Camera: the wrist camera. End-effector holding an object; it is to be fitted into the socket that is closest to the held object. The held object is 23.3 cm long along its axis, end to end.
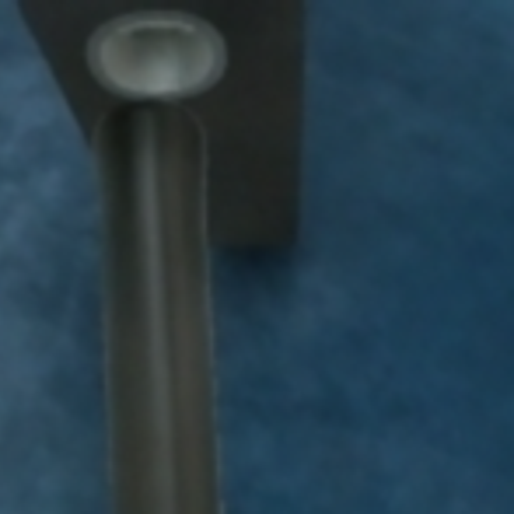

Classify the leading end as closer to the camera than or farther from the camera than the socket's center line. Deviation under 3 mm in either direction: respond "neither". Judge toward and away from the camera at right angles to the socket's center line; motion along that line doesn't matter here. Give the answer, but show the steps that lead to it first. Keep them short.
Leading end at (149, 131), socket at (157, 58)
Gap along the axis ≈ 19.4 mm
Pushed straight in, it lands at (146, 59)
Its miss has a component of 0.9 px farther from the camera
Scale that way ≈ 2.97 px/mm
Offset = 0.9 / 2.97 = 0.3 mm
Answer: neither

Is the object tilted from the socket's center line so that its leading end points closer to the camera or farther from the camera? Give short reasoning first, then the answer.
If it were straight, the object would be seen about 54° from end-on
It's seen about 51° from end-on
Its back end leans 54 - 51 = 3° closer to the camera, so its leading end points farther from the camera
Answer: Farther

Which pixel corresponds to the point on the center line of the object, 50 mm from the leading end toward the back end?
(160, 360)

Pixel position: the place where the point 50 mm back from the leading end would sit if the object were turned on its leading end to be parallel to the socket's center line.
(158, 365)
